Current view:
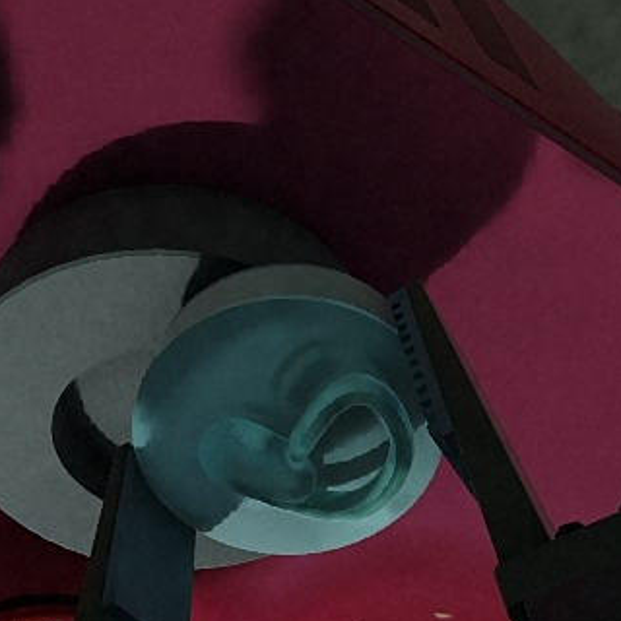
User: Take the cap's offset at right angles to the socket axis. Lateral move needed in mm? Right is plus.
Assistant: -29.1 mm

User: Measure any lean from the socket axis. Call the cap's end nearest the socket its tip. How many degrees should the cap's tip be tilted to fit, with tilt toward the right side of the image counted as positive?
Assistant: -4°

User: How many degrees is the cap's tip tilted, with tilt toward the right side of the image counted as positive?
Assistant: 4°

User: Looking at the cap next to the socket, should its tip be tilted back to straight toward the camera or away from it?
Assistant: Its tip should be tilted back toward the camera.

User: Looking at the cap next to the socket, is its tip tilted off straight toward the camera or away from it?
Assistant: Its tip is tilted off away from the camera.

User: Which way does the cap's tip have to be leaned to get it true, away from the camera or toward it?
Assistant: Toward

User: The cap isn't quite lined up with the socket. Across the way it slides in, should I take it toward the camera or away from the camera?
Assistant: away

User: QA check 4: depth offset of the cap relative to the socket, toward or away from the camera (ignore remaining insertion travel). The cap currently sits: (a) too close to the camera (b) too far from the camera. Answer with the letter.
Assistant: a

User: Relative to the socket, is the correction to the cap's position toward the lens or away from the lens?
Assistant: Away from the lens
